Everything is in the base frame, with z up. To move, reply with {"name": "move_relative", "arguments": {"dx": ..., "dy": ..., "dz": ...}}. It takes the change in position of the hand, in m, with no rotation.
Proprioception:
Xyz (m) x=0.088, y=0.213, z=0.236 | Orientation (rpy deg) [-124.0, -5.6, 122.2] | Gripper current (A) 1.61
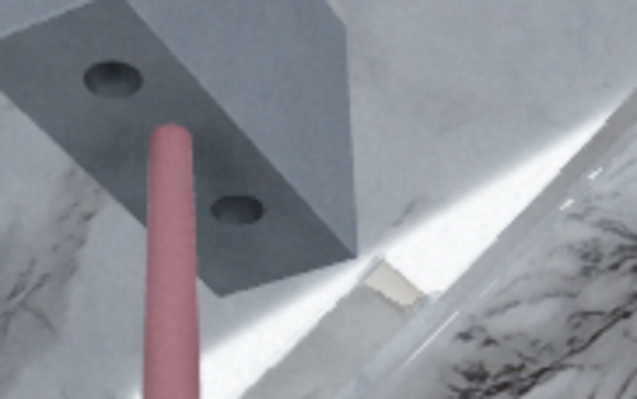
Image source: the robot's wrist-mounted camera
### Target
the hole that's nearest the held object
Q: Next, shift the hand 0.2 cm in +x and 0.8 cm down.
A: {"name": "move_relative", "arguments": {"dx": 0.002, "dy": 0.000, "dz": -0.008}}
